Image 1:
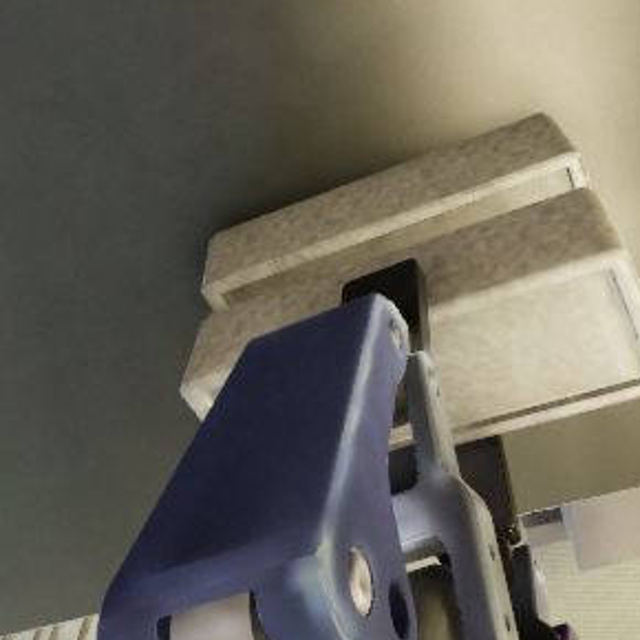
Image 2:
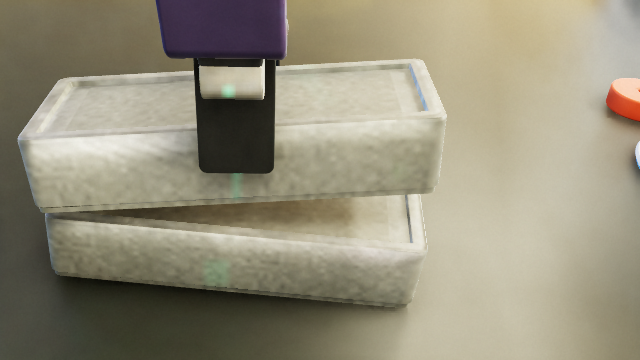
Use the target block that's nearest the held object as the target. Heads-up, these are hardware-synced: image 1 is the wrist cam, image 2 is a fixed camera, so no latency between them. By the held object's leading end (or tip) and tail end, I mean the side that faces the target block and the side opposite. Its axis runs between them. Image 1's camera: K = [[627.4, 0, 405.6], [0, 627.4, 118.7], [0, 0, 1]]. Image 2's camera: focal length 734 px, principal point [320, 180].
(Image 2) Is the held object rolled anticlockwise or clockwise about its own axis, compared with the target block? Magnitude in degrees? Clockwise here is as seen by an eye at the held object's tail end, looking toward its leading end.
Anticlockwise, 3.8°
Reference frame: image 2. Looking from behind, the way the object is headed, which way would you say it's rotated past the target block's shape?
Counterclockwise.
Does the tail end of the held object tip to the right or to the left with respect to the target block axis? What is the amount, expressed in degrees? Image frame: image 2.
Left, 7.6°
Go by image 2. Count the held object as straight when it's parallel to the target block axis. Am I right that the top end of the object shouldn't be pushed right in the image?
No
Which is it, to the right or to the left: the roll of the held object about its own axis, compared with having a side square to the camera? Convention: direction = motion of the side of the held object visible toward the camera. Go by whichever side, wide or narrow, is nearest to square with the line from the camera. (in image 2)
Left
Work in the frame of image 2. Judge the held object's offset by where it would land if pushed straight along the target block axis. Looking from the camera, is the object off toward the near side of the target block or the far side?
Near side
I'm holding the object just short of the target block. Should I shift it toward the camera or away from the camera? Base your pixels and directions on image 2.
I should shift it away from the camera.
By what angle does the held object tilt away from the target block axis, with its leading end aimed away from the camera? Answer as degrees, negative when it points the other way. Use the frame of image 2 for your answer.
-3.4
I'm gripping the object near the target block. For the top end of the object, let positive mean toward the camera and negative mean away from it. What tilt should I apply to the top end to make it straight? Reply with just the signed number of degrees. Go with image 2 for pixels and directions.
3.4
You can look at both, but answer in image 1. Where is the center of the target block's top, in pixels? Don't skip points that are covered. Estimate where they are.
[412, 278]
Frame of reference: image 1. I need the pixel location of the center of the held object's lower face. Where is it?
[416, 309]
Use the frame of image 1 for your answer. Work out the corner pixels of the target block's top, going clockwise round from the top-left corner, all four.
[196, 288], [581, 147], [615, 268], [264, 392]
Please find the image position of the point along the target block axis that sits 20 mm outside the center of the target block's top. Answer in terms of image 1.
[419, 321]
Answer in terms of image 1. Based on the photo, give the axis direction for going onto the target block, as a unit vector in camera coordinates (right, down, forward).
[-0.10, -0.41, 0.91]
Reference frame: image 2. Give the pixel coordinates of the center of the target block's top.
[245, 193]
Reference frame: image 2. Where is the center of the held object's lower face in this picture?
[242, 170]
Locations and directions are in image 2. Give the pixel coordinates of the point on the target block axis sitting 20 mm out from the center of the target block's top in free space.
[247, 144]
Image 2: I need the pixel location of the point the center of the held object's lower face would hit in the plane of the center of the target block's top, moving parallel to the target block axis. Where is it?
[241, 197]
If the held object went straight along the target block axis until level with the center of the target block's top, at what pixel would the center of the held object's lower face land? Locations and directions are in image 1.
[412, 285]
